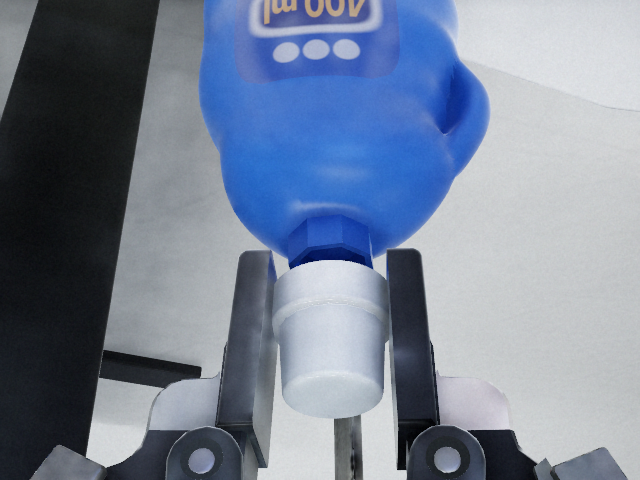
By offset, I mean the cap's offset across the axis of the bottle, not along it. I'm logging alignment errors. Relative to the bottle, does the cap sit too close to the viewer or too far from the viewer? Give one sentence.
It sits too close to the viewer.
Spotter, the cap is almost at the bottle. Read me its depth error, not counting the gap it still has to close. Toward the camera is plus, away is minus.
+8.4 mm
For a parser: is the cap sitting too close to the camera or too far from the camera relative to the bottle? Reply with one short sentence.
It is too close to the camera.
